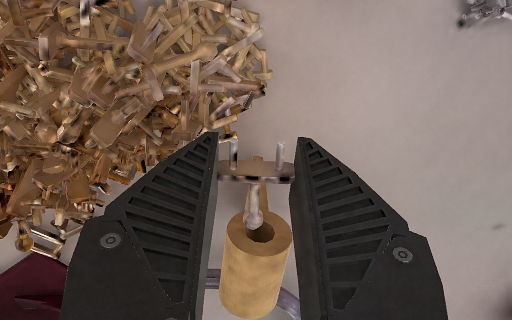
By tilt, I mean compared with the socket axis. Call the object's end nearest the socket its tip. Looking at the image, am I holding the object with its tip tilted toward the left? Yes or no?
No
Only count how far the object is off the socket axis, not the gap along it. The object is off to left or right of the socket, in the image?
Left
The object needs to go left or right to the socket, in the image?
Right
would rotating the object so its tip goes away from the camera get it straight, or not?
no
